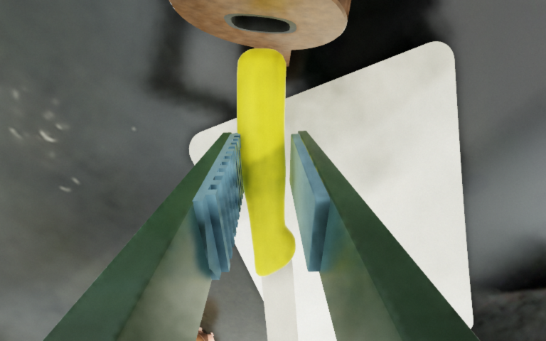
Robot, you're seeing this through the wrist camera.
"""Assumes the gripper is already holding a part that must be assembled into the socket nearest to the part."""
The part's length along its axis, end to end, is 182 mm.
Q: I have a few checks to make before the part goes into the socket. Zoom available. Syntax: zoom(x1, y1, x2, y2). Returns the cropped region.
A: zoom(90, 0, 390, 300)
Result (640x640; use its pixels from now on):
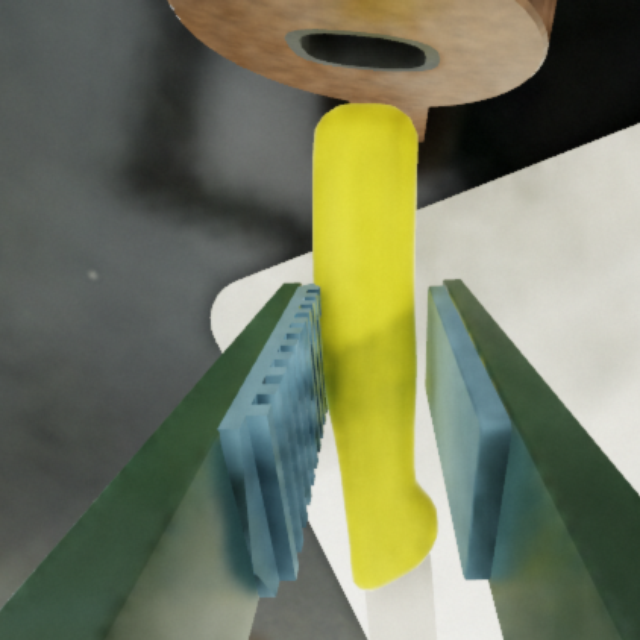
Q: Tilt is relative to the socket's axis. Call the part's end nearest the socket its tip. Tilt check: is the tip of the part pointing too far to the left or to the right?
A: left
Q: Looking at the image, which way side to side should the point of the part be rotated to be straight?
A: Right
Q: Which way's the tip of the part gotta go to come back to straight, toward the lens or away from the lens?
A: Toward
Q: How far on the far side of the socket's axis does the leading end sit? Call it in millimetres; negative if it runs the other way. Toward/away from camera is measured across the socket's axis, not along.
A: 0.4
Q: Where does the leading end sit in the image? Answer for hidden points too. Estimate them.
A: (360, 105)
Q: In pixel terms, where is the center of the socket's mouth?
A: (363, 52)
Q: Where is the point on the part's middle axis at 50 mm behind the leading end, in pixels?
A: (374, 372)
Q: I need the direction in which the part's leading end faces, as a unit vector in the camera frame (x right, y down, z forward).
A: [-0.05, -1.00, -0.08]
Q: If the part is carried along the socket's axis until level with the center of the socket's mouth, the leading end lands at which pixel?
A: (364, 53)
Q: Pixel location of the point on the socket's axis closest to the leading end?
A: (359, 104)
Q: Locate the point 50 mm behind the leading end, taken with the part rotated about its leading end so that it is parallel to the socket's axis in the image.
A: (340, 361)
